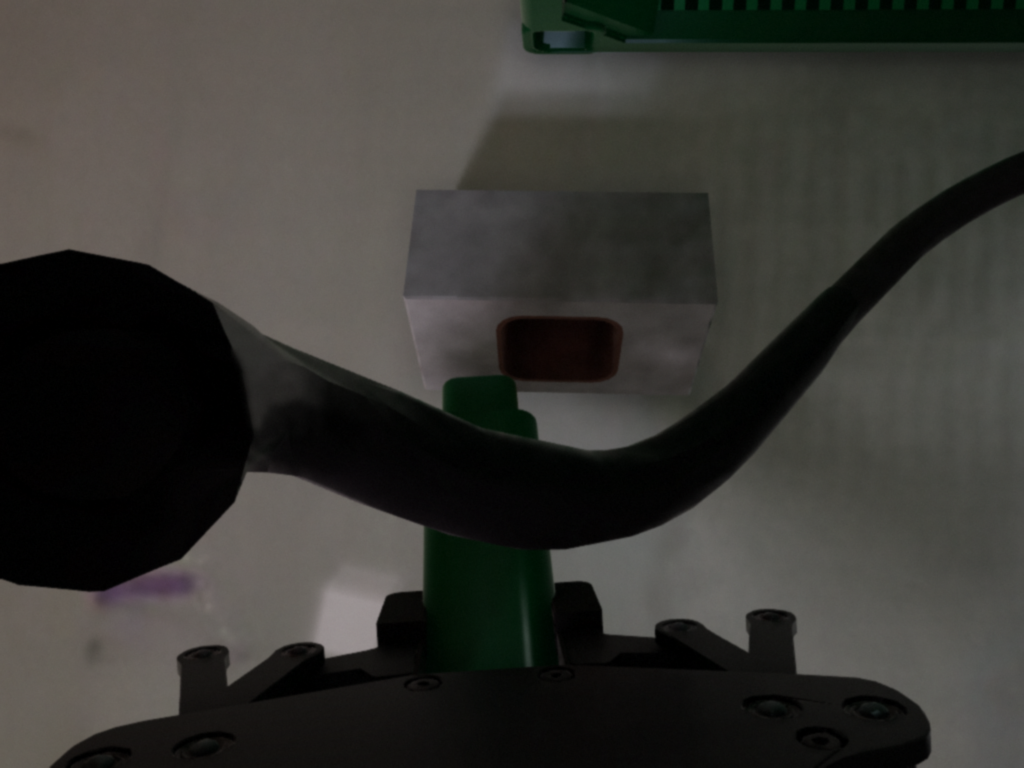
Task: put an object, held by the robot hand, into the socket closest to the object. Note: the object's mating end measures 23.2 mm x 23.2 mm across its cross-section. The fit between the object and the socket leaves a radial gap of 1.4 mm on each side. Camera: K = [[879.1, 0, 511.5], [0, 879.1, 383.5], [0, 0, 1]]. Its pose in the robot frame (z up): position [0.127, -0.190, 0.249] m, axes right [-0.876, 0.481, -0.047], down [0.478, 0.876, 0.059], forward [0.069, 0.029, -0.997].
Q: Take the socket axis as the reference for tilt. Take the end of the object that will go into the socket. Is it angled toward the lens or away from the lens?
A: Away from the lens
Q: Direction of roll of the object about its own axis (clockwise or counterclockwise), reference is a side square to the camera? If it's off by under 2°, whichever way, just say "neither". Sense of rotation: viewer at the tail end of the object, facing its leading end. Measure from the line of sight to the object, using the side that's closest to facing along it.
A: neither
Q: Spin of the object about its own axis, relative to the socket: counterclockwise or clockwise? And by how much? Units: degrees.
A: 1° clockwise
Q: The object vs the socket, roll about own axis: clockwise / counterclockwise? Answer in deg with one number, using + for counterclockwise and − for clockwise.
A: -1
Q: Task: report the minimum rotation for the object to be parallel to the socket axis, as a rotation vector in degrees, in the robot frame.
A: [-11, 10, -5]
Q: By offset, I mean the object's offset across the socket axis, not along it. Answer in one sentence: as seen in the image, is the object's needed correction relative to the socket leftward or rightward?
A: Its needed correction is rightward.
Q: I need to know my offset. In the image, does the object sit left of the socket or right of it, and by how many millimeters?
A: Left of it, 17.3 mm
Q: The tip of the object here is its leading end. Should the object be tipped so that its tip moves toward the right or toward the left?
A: Its tip should move toward the right.
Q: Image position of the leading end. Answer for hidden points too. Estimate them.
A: (480, 399)
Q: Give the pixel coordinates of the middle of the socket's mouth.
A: (558, 351)
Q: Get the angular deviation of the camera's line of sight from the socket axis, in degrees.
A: 58
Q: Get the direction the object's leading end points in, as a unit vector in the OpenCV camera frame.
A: [-0.06, -0.71, 0.70]
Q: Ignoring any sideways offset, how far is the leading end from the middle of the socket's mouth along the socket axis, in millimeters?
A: 13.6 mm
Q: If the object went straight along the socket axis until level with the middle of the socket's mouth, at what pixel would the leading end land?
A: (483, 347)
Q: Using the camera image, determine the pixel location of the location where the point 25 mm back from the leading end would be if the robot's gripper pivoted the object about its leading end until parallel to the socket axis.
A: (472, 504)
